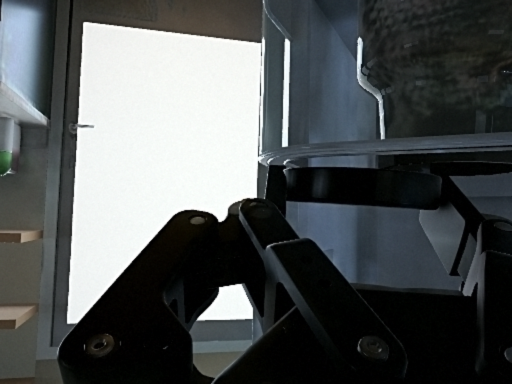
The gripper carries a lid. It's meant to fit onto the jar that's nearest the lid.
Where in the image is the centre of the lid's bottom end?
(358, 174)
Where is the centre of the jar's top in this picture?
(448, 170)
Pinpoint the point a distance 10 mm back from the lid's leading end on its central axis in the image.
(356, 200)
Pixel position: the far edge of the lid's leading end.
(364, 179)
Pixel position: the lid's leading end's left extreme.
(284, 171)
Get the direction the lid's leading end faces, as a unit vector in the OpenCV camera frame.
[0.06, -1.00, 0.02]
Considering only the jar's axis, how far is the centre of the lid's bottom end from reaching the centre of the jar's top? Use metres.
0.0027 m
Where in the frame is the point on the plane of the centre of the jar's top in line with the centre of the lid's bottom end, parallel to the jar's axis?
(358, 167)
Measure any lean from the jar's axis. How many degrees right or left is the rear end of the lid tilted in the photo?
2° left.
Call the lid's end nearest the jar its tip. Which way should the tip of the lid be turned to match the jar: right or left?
Left
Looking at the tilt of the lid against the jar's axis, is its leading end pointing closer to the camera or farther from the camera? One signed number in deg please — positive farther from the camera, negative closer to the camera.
-1
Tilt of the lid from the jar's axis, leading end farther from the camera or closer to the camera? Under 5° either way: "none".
none
